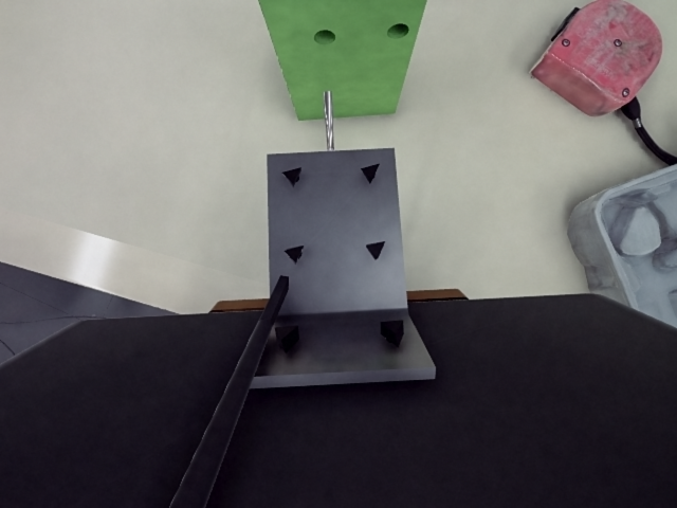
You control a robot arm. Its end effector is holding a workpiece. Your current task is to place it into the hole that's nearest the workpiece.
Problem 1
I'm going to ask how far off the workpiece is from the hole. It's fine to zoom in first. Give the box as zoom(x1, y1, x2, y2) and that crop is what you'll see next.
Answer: zoom(230, 0, 440, 210)
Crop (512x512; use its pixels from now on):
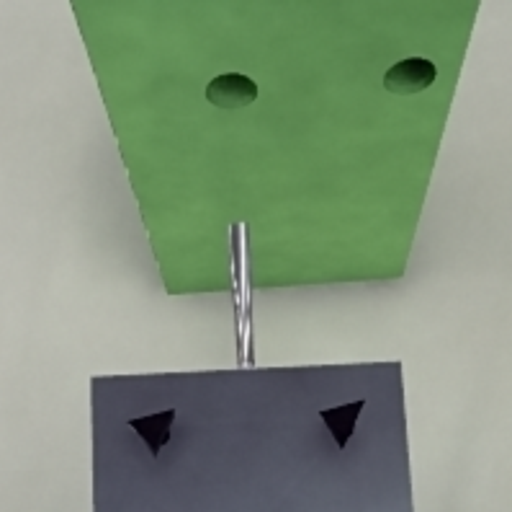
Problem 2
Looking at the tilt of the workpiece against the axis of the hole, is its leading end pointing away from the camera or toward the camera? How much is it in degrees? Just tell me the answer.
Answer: 20° toward
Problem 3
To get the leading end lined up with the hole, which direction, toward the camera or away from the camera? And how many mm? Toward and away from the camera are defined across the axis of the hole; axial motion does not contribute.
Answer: 0.3 mm away
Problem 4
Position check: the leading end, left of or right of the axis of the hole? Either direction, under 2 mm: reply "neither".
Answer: neither
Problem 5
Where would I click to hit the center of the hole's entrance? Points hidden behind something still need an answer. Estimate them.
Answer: (231, 92)
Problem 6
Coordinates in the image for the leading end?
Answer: (238, 223)
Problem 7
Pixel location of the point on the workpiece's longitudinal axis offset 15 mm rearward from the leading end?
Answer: (243, 319)
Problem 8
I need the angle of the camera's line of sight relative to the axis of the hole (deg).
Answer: 51
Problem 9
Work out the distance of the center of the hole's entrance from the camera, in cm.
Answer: 15.7 cm
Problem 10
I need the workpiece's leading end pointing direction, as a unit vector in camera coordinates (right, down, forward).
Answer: [-0.05, -0.96, -0.28]
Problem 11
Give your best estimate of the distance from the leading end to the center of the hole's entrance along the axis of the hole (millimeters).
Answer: 23.3
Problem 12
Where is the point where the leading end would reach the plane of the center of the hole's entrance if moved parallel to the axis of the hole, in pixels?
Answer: (230, 91)
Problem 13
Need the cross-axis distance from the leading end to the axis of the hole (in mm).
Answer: 0.3
